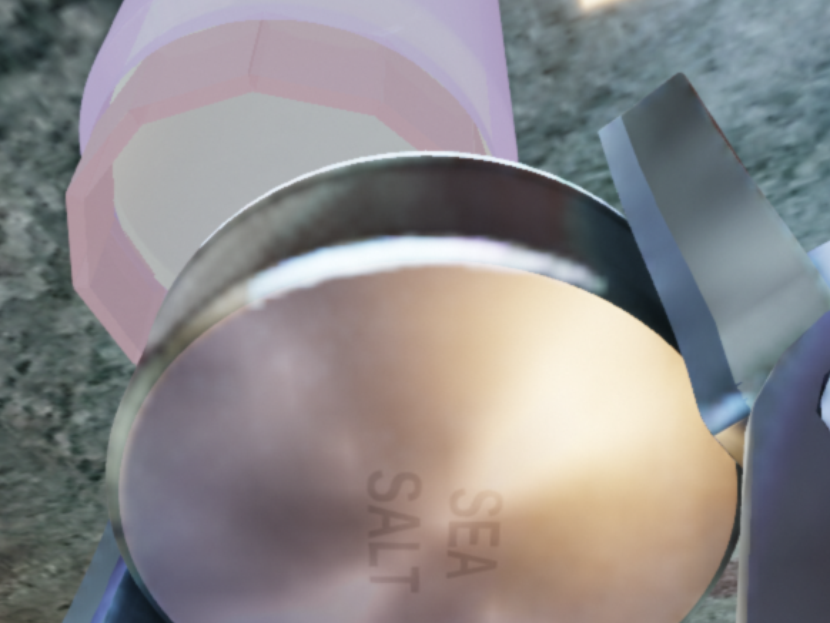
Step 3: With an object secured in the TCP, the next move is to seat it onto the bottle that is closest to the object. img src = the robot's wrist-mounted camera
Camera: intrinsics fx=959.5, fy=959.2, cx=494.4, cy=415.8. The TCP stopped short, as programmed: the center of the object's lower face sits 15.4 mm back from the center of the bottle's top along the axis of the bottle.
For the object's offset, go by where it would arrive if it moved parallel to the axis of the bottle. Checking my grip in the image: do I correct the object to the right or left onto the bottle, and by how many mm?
Left, 12.8 mm

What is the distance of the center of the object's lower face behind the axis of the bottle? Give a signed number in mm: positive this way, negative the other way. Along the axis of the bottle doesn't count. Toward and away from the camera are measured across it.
+0.5

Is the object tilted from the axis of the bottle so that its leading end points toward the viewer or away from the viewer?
Away

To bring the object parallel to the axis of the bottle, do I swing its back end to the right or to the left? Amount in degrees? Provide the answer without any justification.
Right, 2°

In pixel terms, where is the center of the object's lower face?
(434, 415)

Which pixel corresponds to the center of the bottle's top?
(290, 277)

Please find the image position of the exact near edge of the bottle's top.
(289, 77)

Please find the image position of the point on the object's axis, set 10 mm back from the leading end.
(434, 496)

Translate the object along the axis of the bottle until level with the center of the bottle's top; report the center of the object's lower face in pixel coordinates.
(432, 292)
